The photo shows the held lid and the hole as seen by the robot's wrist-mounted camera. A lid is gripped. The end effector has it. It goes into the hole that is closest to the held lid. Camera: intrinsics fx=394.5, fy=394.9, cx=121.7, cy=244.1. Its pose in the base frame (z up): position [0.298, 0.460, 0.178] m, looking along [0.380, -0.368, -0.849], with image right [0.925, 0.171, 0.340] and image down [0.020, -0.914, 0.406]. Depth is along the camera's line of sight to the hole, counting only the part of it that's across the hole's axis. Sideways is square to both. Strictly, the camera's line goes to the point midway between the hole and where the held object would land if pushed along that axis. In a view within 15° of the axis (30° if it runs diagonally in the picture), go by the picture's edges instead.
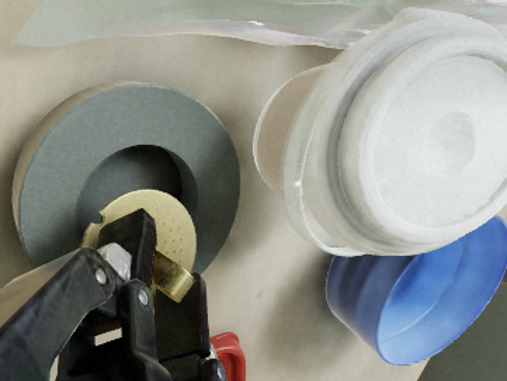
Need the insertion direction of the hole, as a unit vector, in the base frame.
[0.00, 0.00, -1.00]
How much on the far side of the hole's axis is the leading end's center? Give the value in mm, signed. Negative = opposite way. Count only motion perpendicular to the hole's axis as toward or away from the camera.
5.6
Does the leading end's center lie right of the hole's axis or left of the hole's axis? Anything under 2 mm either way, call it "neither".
Left
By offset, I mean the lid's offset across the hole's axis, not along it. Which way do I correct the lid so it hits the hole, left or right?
right
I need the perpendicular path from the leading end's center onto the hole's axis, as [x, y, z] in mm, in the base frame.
[4.6, 14.7, 0.0]
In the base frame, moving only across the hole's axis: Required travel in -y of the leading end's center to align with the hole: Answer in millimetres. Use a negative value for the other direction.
-14.7
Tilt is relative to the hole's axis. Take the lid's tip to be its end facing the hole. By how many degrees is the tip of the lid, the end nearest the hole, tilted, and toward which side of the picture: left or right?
13° to the left
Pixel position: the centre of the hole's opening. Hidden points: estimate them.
(139,211)
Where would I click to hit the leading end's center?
(138,258)
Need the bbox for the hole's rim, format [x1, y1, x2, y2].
[75, 145, 198, 270]
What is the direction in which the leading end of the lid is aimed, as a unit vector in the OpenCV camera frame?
[-0.49, -0.24, 0.84]
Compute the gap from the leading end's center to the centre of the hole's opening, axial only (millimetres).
17.7 mm
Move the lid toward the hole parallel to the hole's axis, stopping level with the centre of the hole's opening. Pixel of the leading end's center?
(124,241)
